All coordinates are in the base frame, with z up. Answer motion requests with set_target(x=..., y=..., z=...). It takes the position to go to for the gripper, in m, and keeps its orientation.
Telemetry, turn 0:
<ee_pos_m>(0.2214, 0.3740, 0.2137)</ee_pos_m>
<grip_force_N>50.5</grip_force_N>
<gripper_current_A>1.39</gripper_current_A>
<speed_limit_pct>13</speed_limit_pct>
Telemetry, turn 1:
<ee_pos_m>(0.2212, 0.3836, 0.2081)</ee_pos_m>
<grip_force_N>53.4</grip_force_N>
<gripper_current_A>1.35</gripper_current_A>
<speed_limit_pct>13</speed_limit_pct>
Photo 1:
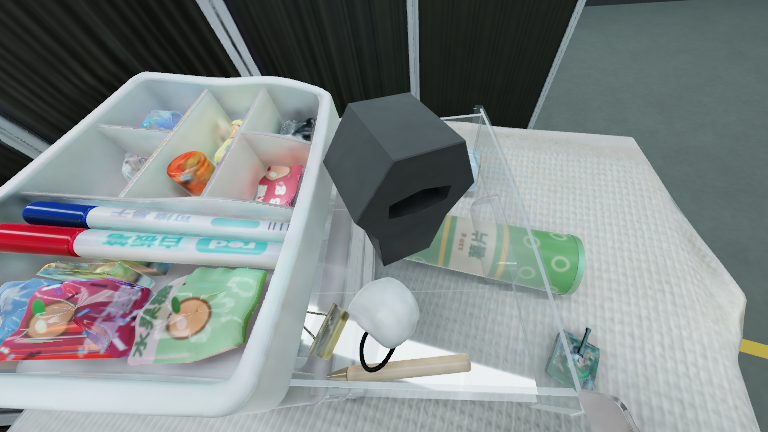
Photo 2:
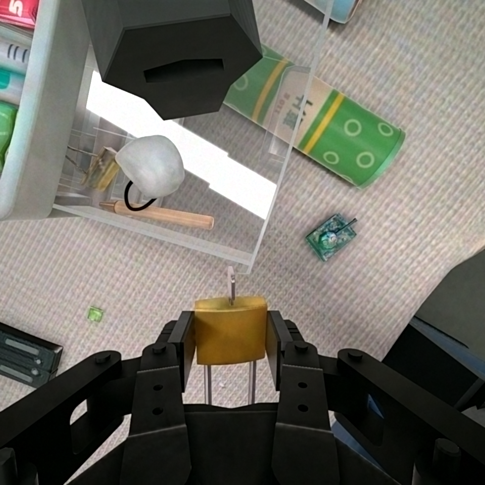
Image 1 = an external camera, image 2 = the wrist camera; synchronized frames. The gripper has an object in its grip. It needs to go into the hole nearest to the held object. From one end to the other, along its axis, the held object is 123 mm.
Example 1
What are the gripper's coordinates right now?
(0.2212, 0.3836, 0.2081)
